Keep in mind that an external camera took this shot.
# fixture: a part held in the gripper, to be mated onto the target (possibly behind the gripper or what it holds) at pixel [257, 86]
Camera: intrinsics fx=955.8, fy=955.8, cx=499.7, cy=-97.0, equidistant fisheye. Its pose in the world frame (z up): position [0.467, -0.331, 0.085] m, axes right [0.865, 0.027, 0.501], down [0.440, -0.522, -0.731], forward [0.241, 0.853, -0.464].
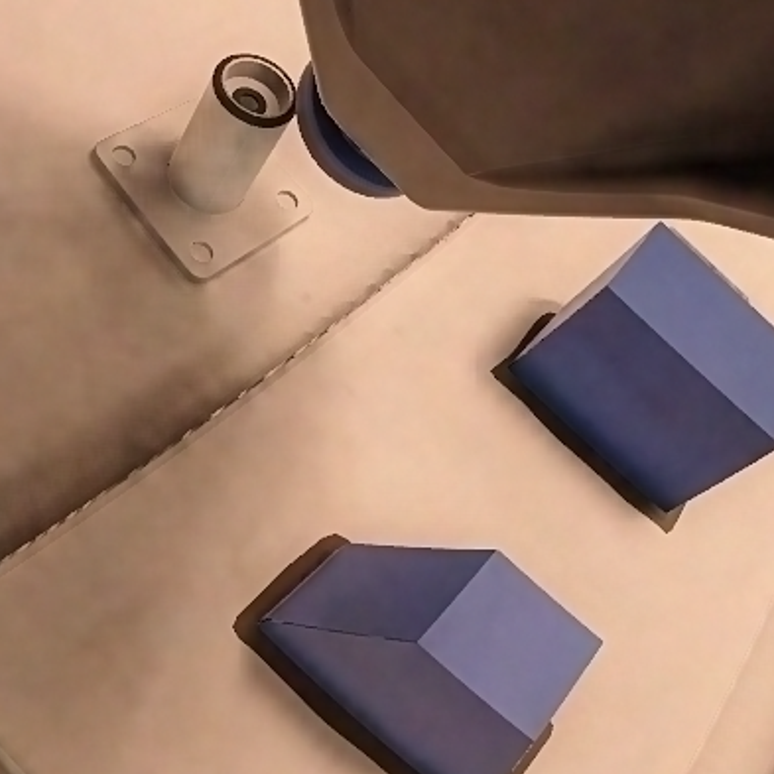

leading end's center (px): [371, 117]
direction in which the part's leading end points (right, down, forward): [-0.55, 0.47, 0.69]
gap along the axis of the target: 0.52 cm
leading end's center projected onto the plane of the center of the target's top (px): [347, 152]
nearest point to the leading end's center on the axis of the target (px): [278, 49]

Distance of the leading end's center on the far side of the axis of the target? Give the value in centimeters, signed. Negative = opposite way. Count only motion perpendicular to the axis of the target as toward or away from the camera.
-0.09

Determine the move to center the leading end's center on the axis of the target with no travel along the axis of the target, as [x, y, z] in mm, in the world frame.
[-9.5, 3.0, 0.0]

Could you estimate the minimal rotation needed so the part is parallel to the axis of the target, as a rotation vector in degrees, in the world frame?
[-19, -6, 0]

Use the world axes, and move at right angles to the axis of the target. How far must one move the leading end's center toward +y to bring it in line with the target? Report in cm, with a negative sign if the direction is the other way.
0.30

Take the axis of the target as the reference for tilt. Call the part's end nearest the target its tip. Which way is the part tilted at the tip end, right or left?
Left

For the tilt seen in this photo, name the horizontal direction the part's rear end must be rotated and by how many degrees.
Left, 10°

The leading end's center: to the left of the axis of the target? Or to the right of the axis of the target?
right

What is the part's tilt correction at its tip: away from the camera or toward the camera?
The tip needs 18° toward the camera.

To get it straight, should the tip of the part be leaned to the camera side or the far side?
Lean it 18° to the camera side.
